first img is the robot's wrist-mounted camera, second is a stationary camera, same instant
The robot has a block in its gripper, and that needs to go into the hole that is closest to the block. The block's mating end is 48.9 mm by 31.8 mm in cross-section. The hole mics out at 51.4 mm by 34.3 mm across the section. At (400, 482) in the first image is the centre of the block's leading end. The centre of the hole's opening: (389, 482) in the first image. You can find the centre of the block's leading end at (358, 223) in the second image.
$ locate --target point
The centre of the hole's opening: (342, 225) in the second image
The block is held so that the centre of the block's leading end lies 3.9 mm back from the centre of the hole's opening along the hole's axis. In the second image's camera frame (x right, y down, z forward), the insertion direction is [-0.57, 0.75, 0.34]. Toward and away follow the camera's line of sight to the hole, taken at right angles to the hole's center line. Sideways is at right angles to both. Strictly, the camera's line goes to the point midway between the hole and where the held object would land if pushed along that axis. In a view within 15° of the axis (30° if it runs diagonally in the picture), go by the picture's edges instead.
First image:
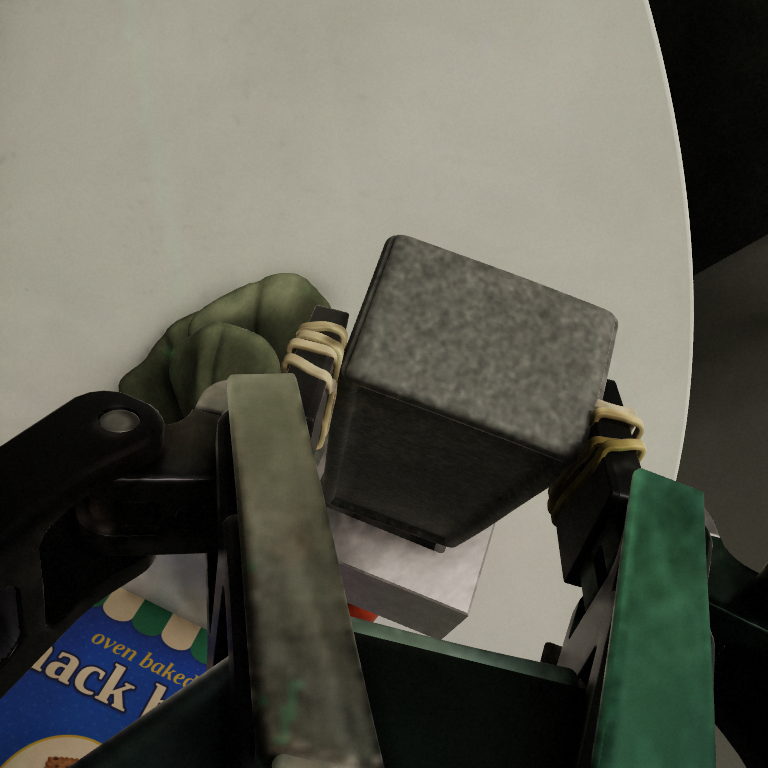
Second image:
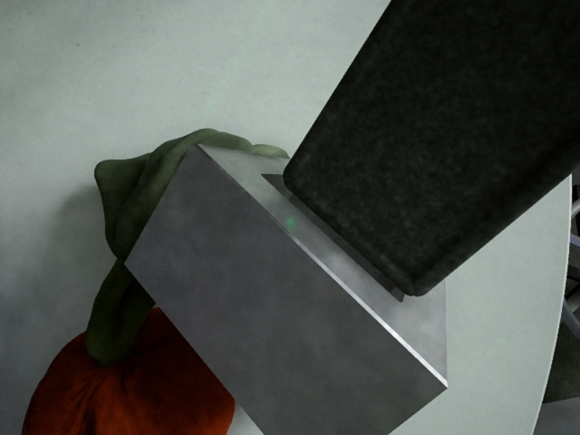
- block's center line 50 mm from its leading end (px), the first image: (422, 445)
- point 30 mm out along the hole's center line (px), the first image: (404, 447)
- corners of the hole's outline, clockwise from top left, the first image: (340, 416), (471, 468), (443, 554), (303, 497)
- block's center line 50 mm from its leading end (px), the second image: (491, 69)
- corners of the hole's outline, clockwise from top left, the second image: (257, 172), (304, 175), (413, 270), (401, 303)
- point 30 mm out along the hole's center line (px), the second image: (409, 146)
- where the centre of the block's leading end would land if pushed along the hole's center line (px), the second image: (350, 233)
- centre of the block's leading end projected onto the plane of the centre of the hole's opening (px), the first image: (398, 486)

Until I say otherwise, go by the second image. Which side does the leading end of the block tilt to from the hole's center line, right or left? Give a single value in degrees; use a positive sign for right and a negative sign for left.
0

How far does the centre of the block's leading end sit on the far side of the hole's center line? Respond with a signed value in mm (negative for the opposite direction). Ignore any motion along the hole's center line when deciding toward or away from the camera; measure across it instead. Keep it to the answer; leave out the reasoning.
-0.7

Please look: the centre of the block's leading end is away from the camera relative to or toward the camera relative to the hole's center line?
toward

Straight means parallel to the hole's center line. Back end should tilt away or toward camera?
away

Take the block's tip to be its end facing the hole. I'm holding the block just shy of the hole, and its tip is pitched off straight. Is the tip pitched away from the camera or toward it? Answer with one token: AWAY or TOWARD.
AWAY

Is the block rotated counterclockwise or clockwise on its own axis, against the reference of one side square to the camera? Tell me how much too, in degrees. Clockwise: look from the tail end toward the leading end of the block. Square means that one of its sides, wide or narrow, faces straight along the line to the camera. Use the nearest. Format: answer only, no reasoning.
clockwise, 4°

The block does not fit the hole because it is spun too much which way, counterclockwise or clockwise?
counterclockwise

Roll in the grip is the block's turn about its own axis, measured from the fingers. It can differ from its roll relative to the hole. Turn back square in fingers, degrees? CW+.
-7°
